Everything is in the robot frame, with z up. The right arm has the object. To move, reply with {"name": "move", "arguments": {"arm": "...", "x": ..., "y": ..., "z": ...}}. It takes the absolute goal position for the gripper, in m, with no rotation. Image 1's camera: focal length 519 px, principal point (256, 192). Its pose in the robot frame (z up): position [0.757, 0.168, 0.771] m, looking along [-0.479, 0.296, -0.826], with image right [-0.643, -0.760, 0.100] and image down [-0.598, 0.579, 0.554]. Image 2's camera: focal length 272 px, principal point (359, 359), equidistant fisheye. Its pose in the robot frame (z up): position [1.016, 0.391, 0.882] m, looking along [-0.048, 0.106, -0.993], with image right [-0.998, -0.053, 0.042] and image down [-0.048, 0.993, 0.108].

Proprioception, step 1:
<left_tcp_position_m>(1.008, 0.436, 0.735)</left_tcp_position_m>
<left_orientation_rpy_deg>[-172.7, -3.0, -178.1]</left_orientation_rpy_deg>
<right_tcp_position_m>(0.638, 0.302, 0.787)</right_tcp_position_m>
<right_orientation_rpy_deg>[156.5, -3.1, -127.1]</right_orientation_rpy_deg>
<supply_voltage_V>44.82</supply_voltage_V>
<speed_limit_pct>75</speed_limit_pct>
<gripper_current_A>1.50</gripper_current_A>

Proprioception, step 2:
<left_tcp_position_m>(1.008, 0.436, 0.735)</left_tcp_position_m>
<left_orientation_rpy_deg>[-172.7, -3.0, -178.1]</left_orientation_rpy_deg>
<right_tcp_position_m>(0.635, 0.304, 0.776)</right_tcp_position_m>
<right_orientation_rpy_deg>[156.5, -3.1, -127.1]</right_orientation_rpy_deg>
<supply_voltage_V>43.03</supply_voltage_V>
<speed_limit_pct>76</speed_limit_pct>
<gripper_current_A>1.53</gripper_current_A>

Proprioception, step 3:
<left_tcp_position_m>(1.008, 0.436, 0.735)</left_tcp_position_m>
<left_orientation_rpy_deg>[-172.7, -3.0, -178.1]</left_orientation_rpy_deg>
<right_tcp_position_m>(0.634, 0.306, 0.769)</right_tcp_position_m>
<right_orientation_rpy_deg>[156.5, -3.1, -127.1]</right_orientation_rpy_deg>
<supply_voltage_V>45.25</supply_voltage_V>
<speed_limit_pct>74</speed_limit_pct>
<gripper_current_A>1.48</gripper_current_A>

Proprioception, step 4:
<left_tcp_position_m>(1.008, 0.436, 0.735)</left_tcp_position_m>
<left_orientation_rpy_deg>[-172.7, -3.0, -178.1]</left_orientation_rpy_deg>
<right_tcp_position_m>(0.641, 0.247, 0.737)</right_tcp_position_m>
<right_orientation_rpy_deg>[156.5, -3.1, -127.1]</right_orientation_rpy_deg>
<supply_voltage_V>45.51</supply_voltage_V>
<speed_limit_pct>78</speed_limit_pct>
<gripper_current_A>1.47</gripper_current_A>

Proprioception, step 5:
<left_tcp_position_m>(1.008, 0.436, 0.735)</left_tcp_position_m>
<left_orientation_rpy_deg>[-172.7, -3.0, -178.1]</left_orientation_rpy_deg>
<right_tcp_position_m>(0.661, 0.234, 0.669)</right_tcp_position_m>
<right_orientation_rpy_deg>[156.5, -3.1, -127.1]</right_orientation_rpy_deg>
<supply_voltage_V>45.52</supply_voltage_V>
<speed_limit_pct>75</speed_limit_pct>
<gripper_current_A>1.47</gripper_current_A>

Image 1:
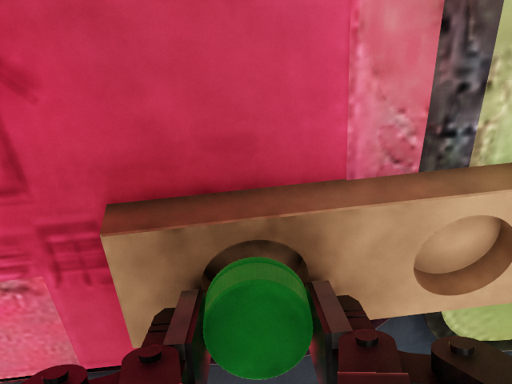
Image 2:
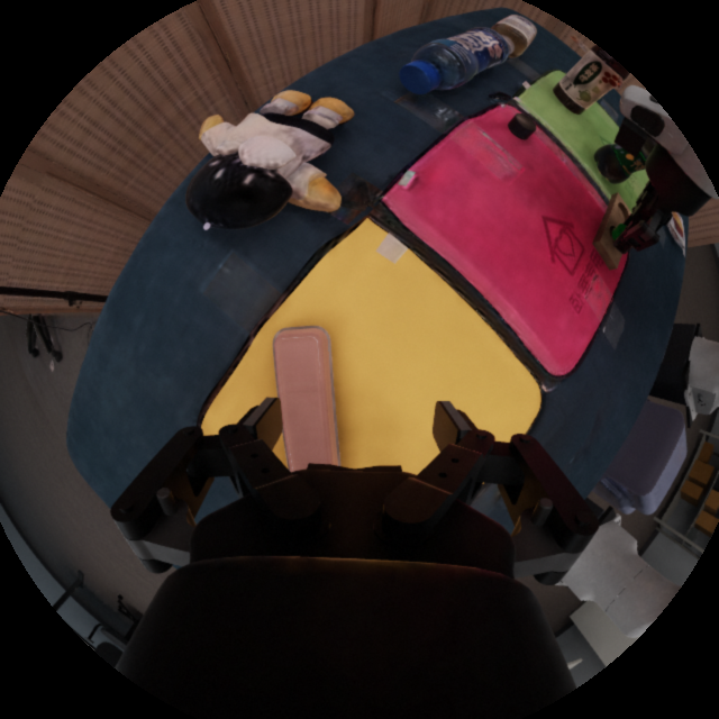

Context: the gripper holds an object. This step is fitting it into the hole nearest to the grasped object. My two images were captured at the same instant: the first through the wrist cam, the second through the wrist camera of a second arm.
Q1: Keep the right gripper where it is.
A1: {"name": "move", "arguments": {"arm": "right", "x": 0.661, "y": 0.234, "z": 0.669}}
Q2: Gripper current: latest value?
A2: 1.47 A
